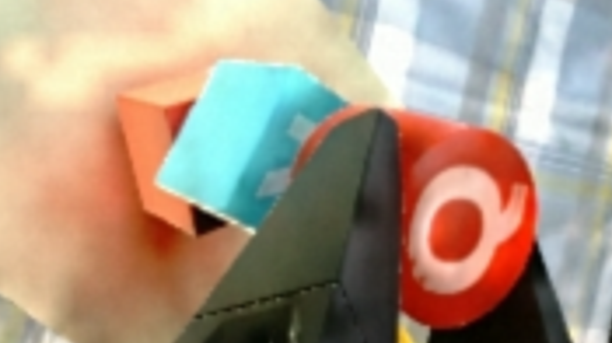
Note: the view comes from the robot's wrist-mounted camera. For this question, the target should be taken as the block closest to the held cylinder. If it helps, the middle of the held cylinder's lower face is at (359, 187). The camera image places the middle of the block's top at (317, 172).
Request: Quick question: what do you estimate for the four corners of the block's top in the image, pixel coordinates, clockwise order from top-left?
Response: (295, 62), (402, 136), (338, 273), (219, 213)
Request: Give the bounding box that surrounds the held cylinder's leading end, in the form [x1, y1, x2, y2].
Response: [285, 103, 425, 270]
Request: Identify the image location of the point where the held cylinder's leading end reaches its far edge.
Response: (420, 205)
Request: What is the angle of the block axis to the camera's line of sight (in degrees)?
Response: 35.5 degrees
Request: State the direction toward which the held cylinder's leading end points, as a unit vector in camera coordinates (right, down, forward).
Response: [-0.55, -0.16, 0.82]
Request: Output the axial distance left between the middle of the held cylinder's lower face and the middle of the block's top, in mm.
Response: 8.0 mm
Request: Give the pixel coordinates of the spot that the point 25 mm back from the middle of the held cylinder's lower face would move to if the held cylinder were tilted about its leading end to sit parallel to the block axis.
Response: (458, 217)
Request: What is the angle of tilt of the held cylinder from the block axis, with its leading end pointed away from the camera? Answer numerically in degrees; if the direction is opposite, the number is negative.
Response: 1.6
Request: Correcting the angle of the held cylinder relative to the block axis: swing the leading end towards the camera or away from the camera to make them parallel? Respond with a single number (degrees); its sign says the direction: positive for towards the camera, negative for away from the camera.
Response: 1.6
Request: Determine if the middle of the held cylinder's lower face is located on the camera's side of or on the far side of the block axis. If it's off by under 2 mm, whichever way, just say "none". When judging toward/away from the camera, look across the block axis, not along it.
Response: Far side
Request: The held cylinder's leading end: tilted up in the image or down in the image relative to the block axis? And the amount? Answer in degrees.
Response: Up, 3.1 degrees
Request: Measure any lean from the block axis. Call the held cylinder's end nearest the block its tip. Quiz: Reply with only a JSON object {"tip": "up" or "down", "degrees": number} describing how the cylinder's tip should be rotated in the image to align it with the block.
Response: {"tip": "down", "degrees": 3.1}
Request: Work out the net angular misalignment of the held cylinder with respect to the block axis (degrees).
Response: 3.4 degrees
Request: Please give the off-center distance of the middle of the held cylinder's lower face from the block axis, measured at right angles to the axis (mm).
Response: 4.0 mm
